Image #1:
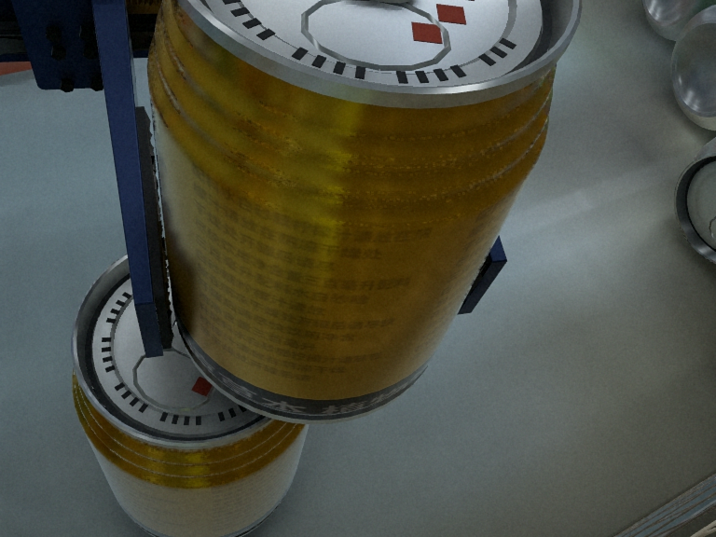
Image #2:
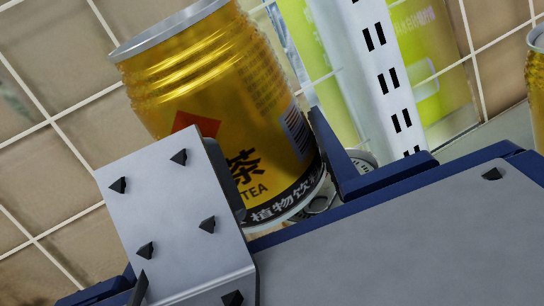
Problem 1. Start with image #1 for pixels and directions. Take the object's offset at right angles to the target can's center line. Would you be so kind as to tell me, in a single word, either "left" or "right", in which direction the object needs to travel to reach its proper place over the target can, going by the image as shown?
left
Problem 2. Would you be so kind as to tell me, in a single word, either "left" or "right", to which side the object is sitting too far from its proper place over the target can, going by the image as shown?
right
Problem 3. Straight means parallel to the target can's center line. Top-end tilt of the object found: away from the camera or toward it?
The top end is tilted 2° away from the camera.
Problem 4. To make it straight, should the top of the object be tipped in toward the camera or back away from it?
It should be tipped 2 degrees in toward the camera.
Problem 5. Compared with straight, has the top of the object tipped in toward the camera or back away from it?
It has tipped 2 degrees back away from the camera.
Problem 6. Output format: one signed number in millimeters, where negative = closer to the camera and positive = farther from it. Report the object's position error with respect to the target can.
5.0
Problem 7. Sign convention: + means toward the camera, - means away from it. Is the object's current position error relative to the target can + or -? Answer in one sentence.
The error is -.
